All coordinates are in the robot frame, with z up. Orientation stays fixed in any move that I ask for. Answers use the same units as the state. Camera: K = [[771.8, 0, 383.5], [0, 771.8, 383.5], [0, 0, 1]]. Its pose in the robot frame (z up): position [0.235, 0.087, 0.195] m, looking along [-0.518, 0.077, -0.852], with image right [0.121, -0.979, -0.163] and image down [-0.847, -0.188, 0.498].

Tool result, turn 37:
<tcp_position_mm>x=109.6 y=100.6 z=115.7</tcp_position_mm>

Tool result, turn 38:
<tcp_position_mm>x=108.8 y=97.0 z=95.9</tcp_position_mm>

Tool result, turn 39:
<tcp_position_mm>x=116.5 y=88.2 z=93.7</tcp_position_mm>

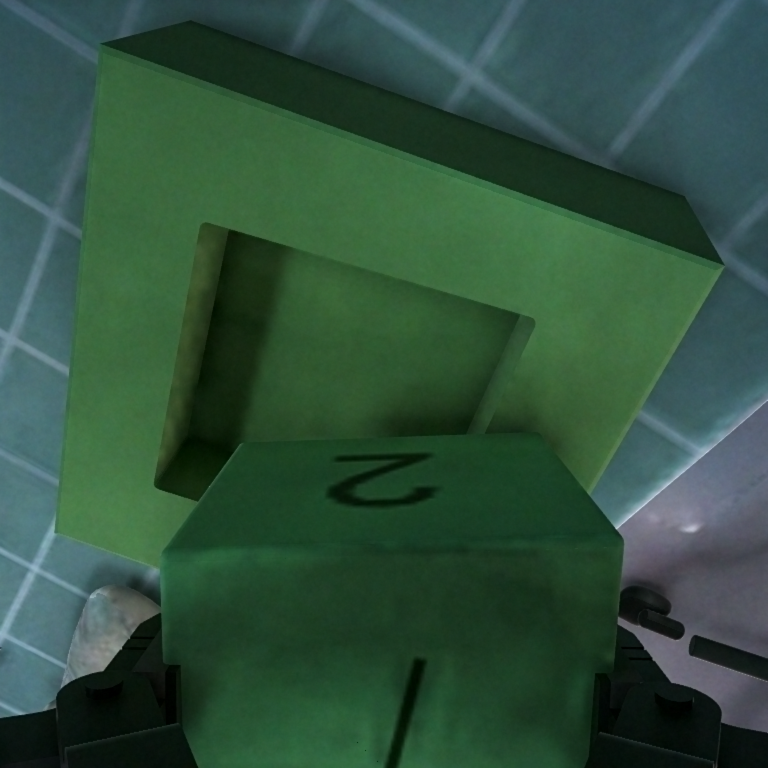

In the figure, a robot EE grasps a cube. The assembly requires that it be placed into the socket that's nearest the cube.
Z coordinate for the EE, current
93.7 mm

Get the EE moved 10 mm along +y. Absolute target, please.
x=116.5 y=98.2 z=93.7

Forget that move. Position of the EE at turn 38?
x=108.8 y=97.0 z=95.9
